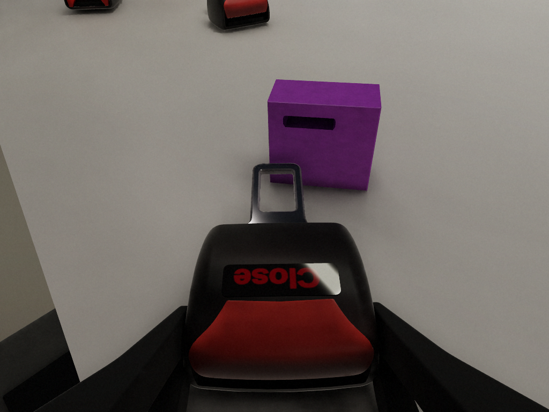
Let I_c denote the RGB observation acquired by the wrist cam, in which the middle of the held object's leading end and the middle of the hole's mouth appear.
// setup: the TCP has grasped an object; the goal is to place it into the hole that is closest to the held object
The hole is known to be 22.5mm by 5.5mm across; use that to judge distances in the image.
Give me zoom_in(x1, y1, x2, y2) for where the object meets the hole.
zoom_in(170, 60, 440, 330)
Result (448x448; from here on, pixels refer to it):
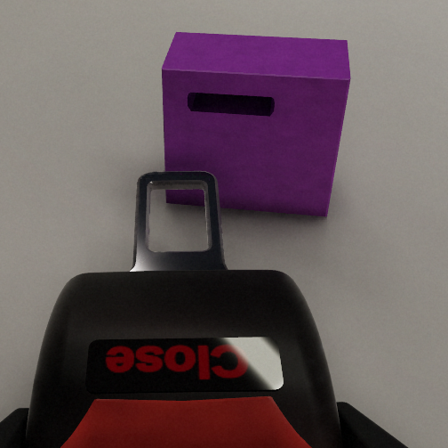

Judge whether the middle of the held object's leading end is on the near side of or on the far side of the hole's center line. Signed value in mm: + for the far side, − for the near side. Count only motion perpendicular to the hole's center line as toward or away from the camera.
12.3

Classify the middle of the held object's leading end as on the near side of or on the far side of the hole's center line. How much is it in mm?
far side, 12.3 mm

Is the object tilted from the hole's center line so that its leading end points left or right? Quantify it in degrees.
left, 10.4 degrees

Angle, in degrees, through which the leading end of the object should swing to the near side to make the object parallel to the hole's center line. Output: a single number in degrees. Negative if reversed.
-2.0

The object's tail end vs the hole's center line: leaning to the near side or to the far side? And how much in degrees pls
far side, 2.0 degrees

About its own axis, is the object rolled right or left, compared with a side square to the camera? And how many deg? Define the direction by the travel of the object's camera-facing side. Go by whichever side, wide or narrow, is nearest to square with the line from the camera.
right, 0.5 degrees

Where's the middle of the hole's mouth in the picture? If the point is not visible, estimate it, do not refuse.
(230, 104)

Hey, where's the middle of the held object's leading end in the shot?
(176, 174)

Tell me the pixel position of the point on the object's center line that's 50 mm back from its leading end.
(180, 335)

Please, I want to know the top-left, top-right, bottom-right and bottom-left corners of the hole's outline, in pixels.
(187, 92), (275, 97), (273, 116), (187, 111)

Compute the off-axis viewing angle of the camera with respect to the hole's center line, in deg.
28.8 degrees

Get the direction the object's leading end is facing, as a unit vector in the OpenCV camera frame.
[-0.01, -0.70, 0.71]

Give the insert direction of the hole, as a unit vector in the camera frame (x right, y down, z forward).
[0.16, -0.64, 0.75]

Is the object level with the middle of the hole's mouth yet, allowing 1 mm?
no

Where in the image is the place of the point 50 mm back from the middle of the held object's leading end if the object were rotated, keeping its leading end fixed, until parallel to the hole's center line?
(135, 321)

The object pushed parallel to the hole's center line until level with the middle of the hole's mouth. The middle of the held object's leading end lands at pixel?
(187, 135)

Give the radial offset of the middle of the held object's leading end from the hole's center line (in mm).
15.2 mm
